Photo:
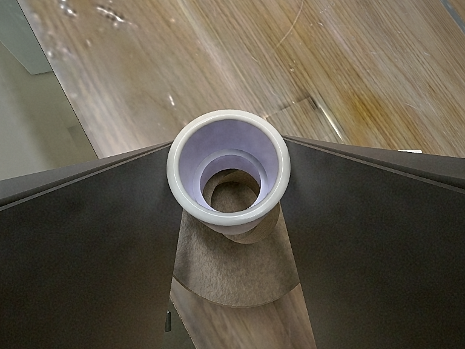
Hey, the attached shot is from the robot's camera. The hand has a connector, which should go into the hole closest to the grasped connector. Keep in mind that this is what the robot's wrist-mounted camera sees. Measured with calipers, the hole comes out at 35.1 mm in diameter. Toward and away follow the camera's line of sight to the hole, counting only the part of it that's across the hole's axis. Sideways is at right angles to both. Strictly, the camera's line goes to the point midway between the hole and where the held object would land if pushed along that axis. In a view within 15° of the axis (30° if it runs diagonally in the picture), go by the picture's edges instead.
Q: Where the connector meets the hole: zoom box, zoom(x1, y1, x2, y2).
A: zoom(130, 99, 380, 349)
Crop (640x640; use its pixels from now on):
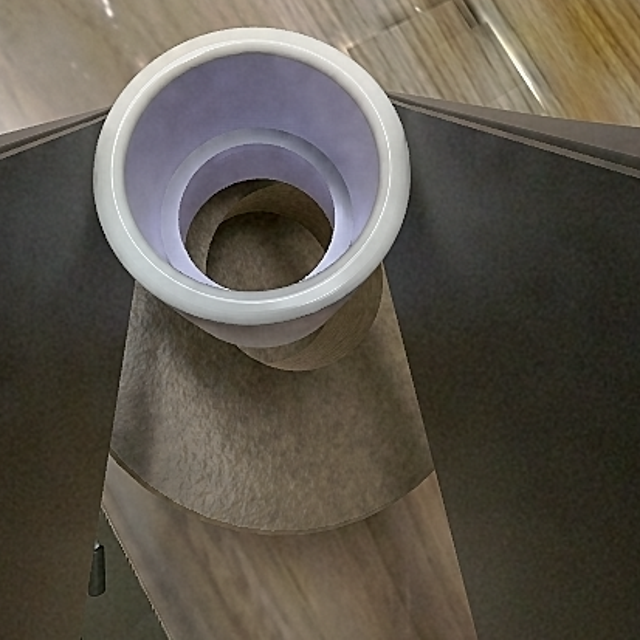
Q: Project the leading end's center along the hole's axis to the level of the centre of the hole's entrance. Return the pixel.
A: (254, 254)
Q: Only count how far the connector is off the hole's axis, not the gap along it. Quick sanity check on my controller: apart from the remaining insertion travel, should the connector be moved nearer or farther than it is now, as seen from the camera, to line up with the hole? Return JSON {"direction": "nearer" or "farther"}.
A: {"direction": "farther"}
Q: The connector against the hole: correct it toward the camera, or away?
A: away
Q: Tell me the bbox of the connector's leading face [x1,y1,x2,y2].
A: [167, 164, 354, 347]
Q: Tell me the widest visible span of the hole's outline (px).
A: 188 px
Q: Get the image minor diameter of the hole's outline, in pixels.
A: 175 px
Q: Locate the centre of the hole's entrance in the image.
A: (297, 273)
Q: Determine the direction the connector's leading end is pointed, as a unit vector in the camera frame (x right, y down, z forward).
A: [0.02, 0.31, 0.95]
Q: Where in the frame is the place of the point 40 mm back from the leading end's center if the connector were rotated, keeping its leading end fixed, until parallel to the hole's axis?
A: (348, 201)
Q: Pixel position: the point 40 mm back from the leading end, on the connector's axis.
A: (252, 173)
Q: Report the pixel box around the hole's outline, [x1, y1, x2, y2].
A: [205, 183, 382, 369]
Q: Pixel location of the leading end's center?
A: (260, 251)
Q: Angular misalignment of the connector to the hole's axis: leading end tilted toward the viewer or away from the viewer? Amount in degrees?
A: away, 12°
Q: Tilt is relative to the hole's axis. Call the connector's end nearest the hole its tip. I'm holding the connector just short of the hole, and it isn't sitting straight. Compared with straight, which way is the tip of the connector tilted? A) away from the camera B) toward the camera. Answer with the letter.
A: A
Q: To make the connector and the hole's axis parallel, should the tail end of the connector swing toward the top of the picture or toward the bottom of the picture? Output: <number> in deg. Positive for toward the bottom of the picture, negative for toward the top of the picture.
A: +10
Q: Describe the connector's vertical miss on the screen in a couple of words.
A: Too far up
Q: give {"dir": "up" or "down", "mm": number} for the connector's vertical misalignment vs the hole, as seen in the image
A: {"dir": "up", "mm": 6.4}
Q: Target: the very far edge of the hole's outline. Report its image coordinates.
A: (373, 239)
